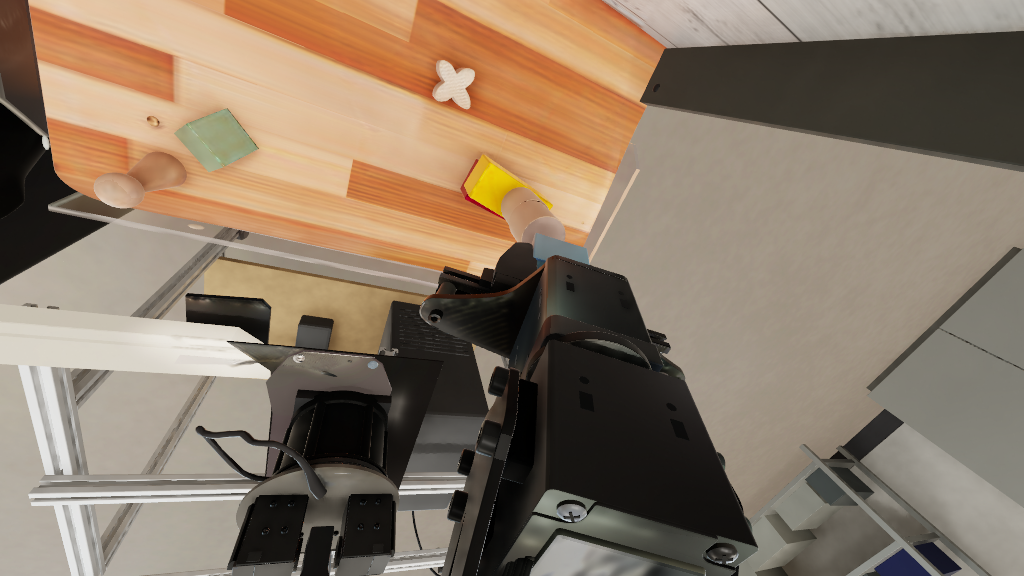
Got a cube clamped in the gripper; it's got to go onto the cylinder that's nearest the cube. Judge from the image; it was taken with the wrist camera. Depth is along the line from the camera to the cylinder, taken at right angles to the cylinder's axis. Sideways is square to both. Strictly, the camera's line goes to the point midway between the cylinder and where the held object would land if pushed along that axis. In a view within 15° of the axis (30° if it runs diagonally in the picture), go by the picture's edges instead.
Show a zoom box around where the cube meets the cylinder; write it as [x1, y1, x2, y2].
[470, 180, 600, 310]
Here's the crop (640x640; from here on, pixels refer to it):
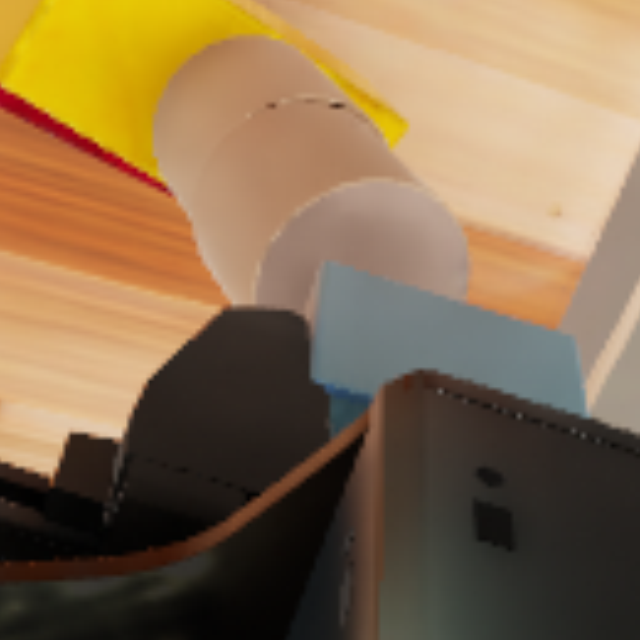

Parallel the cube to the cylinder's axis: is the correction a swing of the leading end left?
Yes

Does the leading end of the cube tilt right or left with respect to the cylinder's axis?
Right
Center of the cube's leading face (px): (403, 411)
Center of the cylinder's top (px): (363, 290)
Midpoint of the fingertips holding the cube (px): (407, 447)
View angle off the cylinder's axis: 31.0 deg
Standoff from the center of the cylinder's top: 29 mm
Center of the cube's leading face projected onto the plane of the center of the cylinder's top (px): (325, 307)
